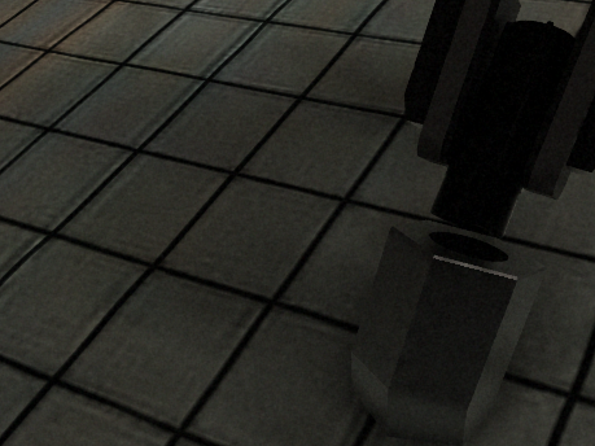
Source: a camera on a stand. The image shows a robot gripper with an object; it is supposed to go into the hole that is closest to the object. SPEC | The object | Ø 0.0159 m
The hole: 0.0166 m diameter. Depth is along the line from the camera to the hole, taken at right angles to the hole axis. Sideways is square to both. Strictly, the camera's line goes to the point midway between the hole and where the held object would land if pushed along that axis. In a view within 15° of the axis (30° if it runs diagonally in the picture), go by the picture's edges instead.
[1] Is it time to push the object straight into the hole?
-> Not yet. Tilt the object's rear end 3° to the left and 18° nearer to the camera, pivoting on its leading end. Move the object 2 mm to the right and 3 mm nearer to the camera. Then push it straight in.
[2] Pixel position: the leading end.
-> (465,224)
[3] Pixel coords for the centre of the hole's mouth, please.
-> (468,246)
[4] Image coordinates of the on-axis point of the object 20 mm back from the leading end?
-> (502,133)
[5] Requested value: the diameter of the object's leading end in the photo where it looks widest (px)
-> 78 px
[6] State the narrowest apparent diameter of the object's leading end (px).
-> 8 px
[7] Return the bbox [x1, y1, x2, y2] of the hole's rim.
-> [429, 231, 508, 261]
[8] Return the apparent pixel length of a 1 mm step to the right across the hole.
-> 5.0
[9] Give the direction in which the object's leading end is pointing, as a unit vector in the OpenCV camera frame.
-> [-0.35, 0.93, 0.10]
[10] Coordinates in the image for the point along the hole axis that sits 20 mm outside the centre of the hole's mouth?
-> (501,152)
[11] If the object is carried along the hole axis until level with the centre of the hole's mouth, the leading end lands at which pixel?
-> (460,240)
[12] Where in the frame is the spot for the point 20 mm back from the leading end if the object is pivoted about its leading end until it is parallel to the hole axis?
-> (498,131)
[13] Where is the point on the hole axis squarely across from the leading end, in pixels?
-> (474,230)
